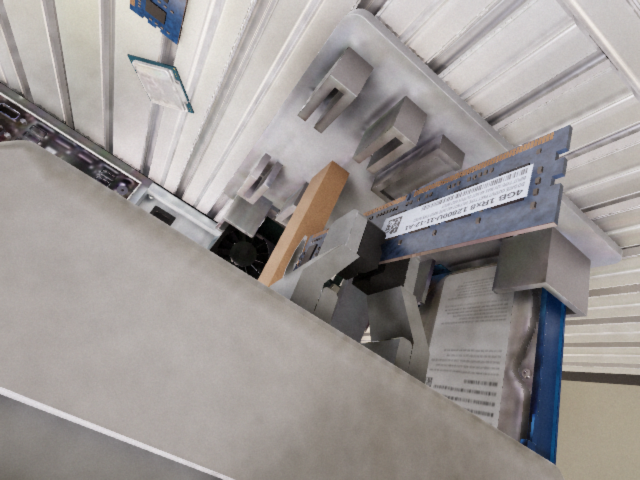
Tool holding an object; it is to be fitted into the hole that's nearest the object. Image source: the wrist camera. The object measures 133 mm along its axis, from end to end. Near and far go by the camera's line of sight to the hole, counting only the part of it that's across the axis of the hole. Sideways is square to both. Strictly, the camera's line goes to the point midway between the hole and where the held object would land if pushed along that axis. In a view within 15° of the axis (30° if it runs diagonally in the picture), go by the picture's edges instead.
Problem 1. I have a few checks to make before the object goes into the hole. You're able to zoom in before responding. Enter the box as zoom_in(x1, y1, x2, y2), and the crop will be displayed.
zoom_in(260, 140, 490, 370)
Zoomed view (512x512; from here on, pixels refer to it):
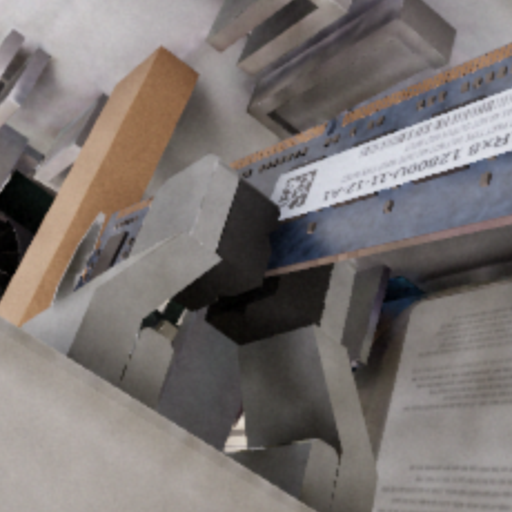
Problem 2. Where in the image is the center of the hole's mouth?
(76, 268)
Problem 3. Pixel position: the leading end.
(89, 265)
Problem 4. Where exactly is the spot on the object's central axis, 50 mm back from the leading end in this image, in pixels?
(207, 226)
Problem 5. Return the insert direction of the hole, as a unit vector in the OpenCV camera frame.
[-0.48, 0.26, 0.84]
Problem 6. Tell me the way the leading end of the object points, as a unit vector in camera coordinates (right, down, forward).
[-0.50, 0.19, 0.85]
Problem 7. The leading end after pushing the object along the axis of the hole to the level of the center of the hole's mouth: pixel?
(71, 274)
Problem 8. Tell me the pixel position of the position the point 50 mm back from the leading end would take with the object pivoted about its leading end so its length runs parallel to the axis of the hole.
(202, 209)
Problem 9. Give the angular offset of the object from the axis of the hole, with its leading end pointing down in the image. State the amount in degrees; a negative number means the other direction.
-4
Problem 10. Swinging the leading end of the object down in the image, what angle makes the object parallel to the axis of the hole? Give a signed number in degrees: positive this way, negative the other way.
4
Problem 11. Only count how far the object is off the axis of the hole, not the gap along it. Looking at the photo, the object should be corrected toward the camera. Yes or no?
No
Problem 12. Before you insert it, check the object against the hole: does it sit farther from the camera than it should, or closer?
Closer
